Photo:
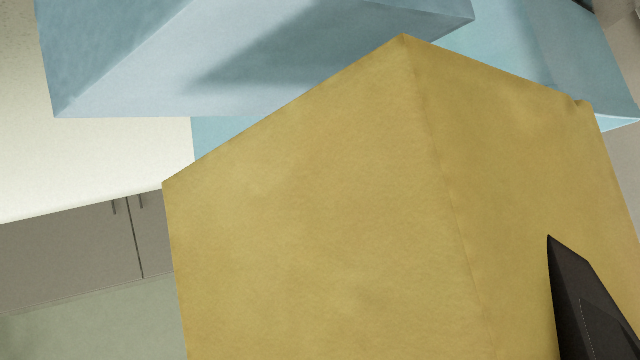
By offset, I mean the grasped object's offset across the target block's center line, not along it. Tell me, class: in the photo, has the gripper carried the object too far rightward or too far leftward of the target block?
It has carried it too far rightward.

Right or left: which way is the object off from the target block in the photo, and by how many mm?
Right, 17.5 mm

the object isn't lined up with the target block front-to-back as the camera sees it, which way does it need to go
back, away from the camera

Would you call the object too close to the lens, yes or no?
Yes

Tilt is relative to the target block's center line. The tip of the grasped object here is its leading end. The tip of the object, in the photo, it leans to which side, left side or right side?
right

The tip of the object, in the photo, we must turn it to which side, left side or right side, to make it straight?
left

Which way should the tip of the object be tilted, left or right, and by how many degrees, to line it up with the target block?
Left, 2 degrees

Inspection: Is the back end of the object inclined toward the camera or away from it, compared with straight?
The back end is inclined 10° toward the camera.

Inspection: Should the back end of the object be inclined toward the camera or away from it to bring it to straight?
The back end should be inclined 10° away from the camera.

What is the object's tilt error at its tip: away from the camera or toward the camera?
The tip is off by 10° away from the camera.

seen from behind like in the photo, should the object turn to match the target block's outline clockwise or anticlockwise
anticlockwise

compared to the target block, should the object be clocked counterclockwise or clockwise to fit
counterclockwise
